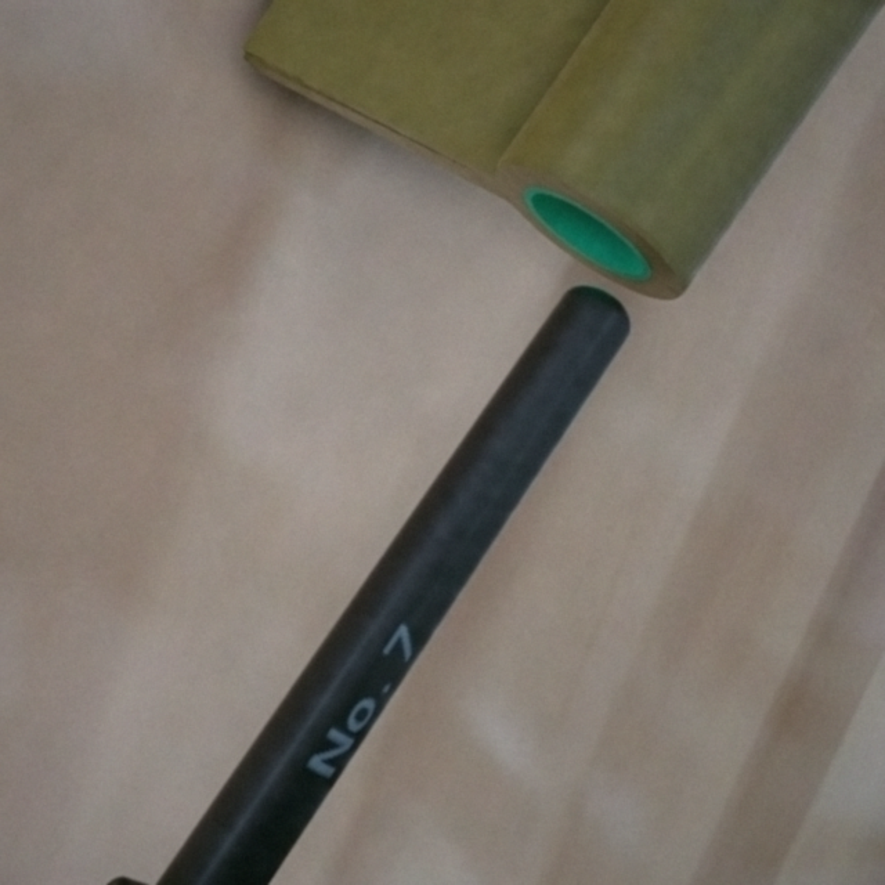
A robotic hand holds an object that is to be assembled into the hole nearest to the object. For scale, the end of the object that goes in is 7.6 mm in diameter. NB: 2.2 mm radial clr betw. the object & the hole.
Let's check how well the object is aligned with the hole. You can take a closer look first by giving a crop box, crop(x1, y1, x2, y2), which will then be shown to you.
crop(240, 0, 780, 540)
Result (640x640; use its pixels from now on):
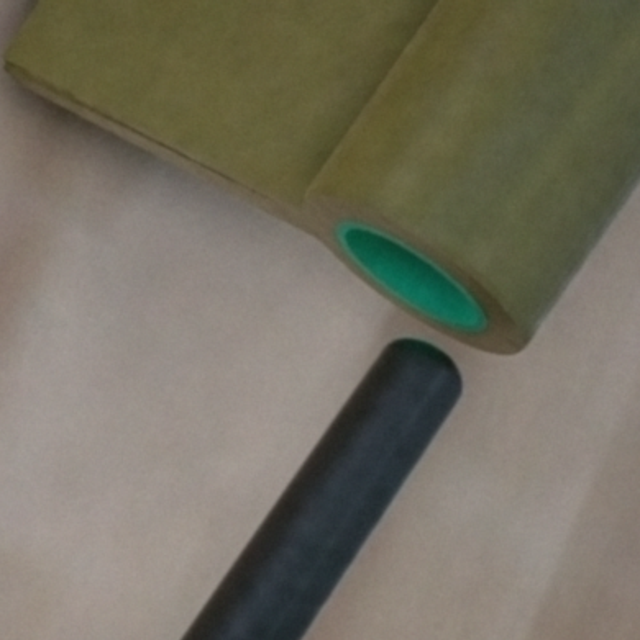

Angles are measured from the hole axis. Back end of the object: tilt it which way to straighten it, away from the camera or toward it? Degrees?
Away from the camera, 8°

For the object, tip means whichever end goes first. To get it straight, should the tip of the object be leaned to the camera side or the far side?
Lean it 8° to the camera side.

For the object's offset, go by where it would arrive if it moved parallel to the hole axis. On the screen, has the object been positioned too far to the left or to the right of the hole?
It has been positioned too far to the right.

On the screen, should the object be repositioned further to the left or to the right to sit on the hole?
It should be repositioned further to the left.
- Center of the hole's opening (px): [410, 278]
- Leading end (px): [436, 351]
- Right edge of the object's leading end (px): [473, 376]
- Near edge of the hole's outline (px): [421, 258]
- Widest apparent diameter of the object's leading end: 88 px
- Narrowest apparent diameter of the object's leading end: 32 px
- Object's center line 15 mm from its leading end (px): [329, 509]
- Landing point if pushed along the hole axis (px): [459, 317]
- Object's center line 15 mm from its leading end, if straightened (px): [325, 511]
